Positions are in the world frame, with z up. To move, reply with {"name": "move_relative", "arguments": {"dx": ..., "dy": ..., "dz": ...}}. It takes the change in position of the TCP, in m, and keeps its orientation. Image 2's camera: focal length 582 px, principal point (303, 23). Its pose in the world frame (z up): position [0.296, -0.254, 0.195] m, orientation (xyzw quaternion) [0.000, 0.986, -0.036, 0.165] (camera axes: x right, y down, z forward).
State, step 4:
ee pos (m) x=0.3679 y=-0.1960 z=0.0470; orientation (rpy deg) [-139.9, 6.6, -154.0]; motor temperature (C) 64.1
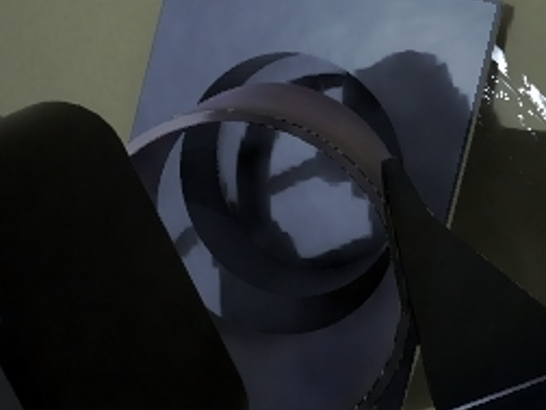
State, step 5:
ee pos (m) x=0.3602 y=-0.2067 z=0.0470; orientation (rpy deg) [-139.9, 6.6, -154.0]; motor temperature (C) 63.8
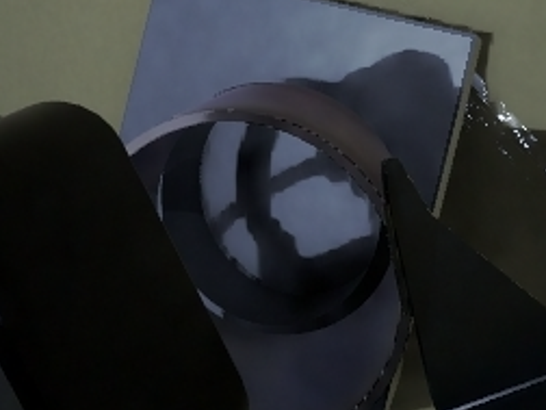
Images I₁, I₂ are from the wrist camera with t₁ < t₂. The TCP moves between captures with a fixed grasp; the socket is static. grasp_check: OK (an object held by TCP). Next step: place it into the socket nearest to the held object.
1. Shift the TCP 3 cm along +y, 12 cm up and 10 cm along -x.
{"name": "move_relative", "arguments": {"dx": -0.1000, "dy": 0.0300, "dz": 0.1200}}
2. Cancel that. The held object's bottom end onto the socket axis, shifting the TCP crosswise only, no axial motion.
{"name": "move_relative", "arguments": {"dx": 0.0112, "dy": 0.0012, "dz": 0.0000}}
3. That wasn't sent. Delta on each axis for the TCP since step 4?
x=-0.0077 y=-0.0107 z=0.0000
